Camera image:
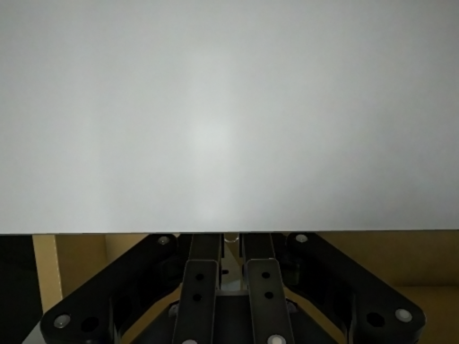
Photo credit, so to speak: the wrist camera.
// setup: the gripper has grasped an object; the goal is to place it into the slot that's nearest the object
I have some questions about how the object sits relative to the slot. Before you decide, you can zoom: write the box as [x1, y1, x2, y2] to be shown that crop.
[180, 200, 280, 300]
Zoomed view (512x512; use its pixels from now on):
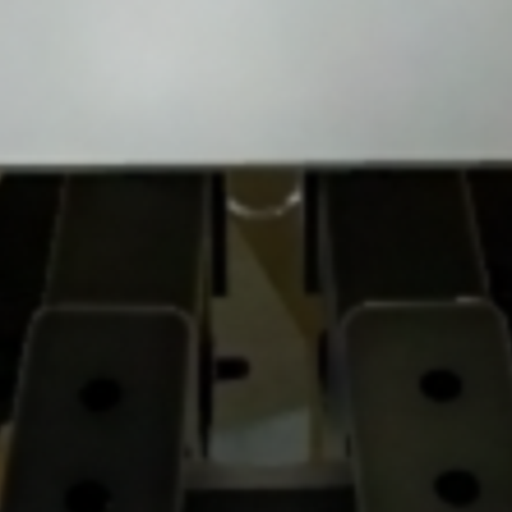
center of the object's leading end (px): (262, 219)
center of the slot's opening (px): (180, 370)
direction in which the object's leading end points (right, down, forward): [0.00, 0.93, 0.38]
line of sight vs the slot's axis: 62°
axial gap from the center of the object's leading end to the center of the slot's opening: 21.7 mm
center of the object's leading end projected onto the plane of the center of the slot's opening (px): (261, 395)
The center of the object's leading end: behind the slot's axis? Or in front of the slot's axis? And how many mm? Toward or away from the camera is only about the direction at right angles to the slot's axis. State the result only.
in front, 5.9 mm
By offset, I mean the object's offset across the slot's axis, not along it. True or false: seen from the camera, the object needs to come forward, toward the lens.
False
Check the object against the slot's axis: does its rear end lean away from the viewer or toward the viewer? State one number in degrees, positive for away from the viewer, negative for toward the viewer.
-9
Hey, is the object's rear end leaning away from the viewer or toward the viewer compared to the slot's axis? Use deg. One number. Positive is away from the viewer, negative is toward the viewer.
-9
